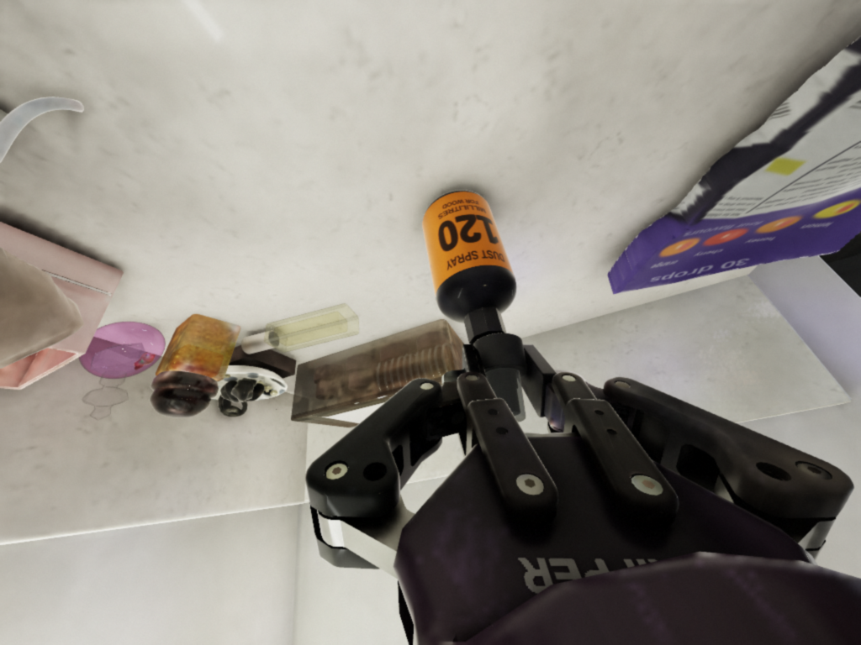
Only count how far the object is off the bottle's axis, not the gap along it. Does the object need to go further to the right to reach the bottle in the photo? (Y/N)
N
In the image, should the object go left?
Yes
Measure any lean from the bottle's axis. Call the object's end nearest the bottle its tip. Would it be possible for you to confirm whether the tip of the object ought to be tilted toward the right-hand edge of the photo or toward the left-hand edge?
It ought to be tilted toward the left-hand edge.
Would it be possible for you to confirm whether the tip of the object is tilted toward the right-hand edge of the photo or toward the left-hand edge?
It is tilted toward the right-hand edge.
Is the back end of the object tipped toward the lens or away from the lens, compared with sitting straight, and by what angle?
Toward the lens, 3°
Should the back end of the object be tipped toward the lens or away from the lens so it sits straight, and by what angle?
Away from the lens, 3°
